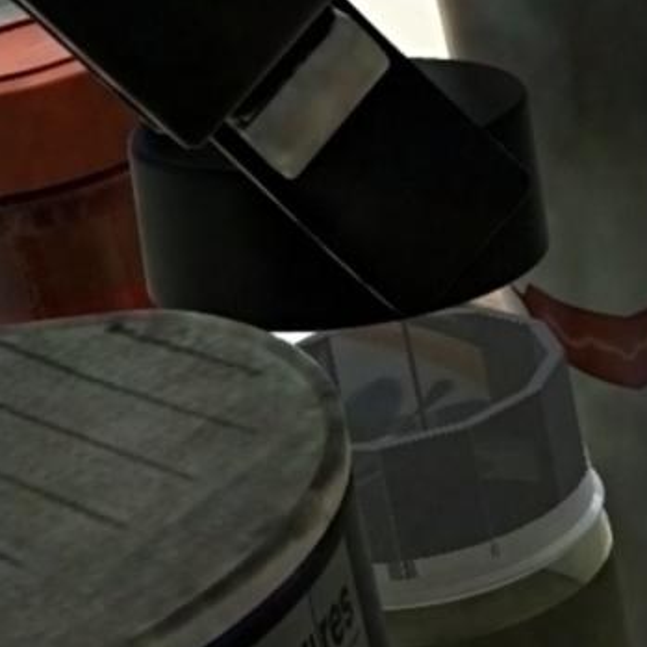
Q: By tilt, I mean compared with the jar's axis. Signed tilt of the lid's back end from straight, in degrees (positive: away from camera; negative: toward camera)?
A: +2°

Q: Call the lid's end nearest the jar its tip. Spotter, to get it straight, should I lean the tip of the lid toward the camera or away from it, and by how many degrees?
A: Away from the camera, 2°

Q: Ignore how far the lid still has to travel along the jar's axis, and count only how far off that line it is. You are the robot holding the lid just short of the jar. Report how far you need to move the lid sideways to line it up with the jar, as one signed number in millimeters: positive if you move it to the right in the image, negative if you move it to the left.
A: +2.3 mm

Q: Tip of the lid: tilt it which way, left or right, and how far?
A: 4° to the right

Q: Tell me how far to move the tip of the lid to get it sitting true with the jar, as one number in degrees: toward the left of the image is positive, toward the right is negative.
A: -4°

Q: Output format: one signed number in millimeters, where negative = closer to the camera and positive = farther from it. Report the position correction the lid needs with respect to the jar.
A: 1.2
